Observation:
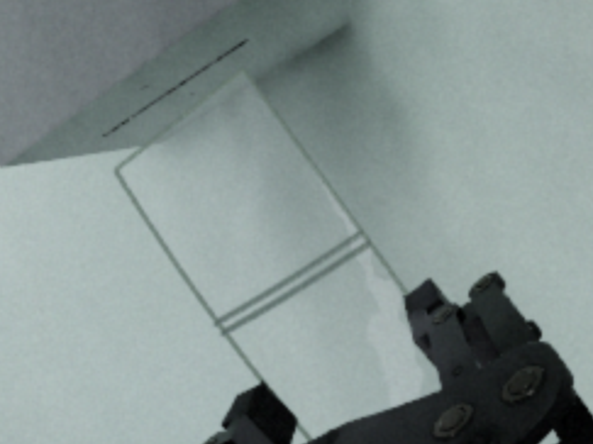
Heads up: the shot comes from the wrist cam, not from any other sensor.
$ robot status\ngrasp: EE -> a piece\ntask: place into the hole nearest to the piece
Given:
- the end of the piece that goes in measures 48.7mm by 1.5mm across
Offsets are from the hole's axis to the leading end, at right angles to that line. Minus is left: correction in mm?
4 mm
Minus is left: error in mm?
-4 mm
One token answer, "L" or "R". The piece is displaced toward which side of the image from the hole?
L
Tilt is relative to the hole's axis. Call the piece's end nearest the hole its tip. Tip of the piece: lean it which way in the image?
Right
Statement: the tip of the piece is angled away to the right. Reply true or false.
false
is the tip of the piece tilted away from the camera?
yes
